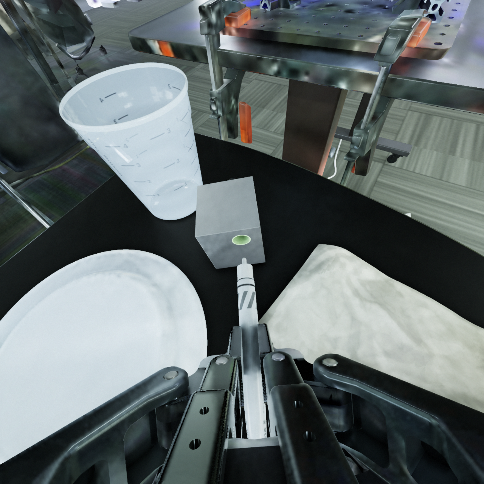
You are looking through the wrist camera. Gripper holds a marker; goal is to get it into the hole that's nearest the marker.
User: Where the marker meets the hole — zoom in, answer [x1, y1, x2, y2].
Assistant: [190, 180, 320, 310]
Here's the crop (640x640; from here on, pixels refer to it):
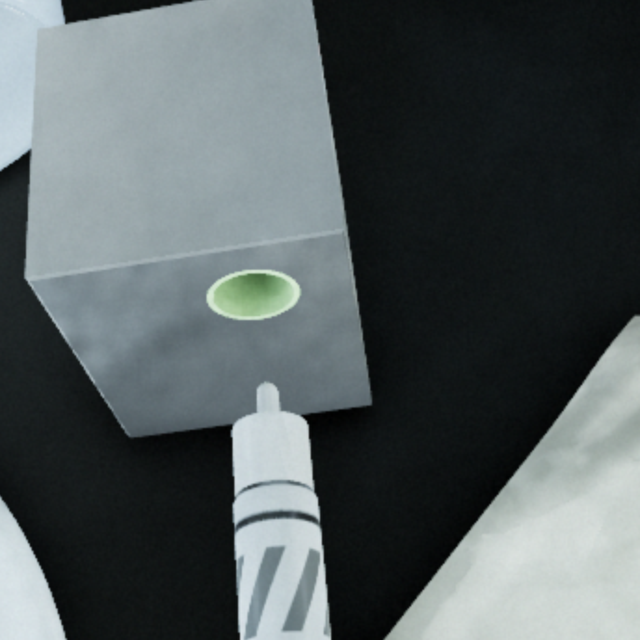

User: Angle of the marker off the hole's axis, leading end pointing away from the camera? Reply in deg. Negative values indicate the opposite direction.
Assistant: 1
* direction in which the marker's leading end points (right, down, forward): [-0.06, -0.84, 0.54]
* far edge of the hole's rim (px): (255, 316)

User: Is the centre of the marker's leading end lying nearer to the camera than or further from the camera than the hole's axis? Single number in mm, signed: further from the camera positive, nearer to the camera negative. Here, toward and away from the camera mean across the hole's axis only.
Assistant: 2.8

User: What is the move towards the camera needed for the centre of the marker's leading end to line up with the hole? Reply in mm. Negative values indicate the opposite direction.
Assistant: 2.8
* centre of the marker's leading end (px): (266, 383)
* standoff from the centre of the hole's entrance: 13.9 mm
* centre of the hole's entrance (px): (253, 295)
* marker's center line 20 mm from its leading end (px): (276, 511)
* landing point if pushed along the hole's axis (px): (260, 304)
